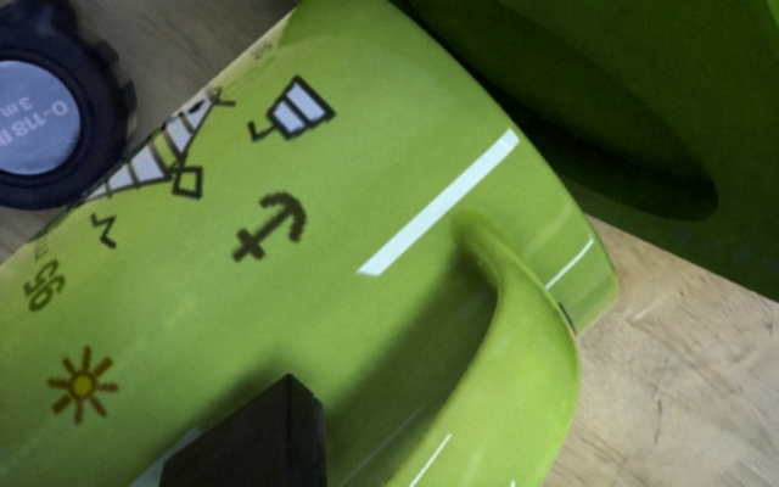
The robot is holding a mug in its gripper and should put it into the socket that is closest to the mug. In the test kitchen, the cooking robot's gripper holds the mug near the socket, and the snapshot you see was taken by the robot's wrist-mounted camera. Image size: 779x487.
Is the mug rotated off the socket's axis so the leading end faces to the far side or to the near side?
Far side
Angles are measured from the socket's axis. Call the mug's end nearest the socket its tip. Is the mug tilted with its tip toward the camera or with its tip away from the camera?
It's tilted 2° with its tip away from the camera.
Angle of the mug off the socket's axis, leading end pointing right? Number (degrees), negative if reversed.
13
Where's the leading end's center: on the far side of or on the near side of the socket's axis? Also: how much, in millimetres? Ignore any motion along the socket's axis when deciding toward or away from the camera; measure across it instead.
4.7 mm to the near side
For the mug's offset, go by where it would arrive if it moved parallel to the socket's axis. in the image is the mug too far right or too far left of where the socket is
too far left
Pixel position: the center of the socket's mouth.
[524, 102]
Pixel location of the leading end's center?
[468, 147]
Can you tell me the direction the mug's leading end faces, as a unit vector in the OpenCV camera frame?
[0.75, -0.67, 0.02]
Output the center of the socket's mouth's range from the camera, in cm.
16.0 cm
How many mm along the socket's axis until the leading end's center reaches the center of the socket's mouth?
14.9 mm
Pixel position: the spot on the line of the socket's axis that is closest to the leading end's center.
[483, 162]
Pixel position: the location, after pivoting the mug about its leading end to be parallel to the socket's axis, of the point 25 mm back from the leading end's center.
[397, 249]
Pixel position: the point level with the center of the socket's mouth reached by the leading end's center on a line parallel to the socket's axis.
[510, 86]
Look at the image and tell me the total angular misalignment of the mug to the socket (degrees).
14
